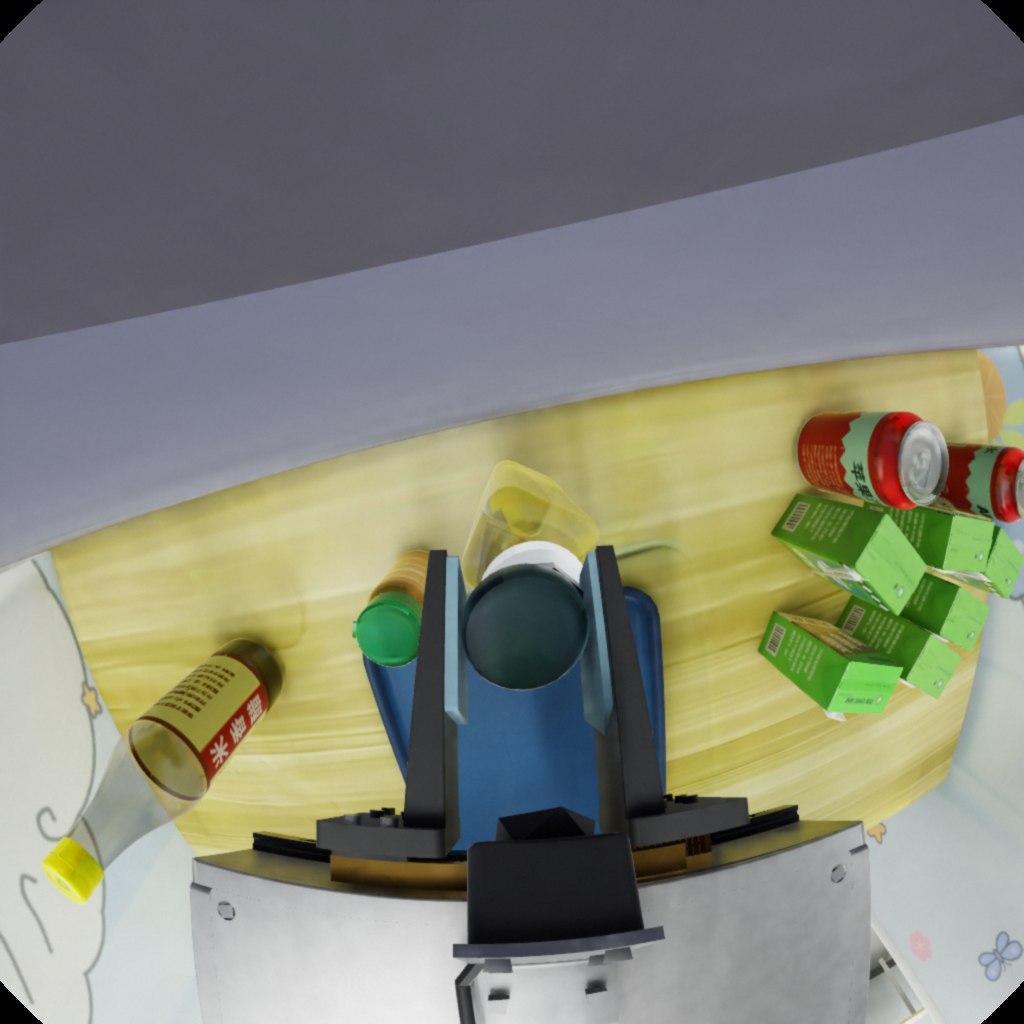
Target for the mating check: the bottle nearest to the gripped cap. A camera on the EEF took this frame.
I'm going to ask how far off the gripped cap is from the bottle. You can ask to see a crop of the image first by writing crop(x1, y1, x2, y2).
crop(400, 460, 630, 690)
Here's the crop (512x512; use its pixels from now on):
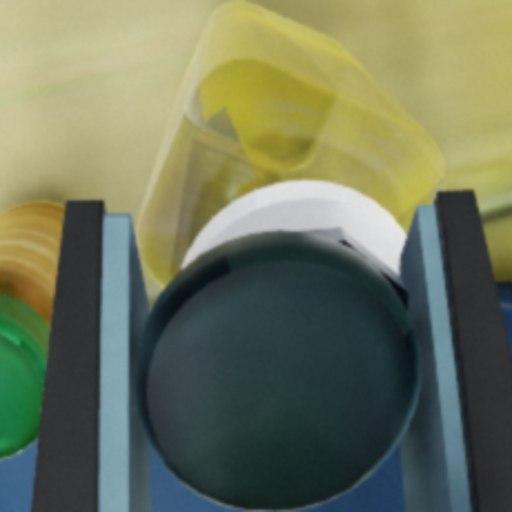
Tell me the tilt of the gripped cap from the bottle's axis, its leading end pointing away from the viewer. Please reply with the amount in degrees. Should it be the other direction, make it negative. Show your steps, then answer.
If it were straight, the gripped cap would be seen about 23° from end-on
It's seen about 18° from end-on
Its back end leans 23 - 18 = 5° toward the viewer, so its leading end points away from the viewer
So: +5
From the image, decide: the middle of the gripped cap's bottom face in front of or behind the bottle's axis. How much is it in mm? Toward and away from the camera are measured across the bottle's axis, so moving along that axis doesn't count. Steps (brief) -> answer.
Leading end at [275, 364], bottle at [307, 343]
Gap along the axis ≈ 4.2 mm
Pushed straight on, it lands at [273, 350]
Its miss has a component of 1.5 px away from the viewer
Scale that way ≈ 7.68 px/mm
Offset = 1.5 / 7.68 = 0.2 mm
So: behind, 0.2 mm
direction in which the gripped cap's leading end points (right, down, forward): [-0.03, -0.08, 1.00]
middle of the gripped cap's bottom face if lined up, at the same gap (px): [310, 357]
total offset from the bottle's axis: 4.2 mm
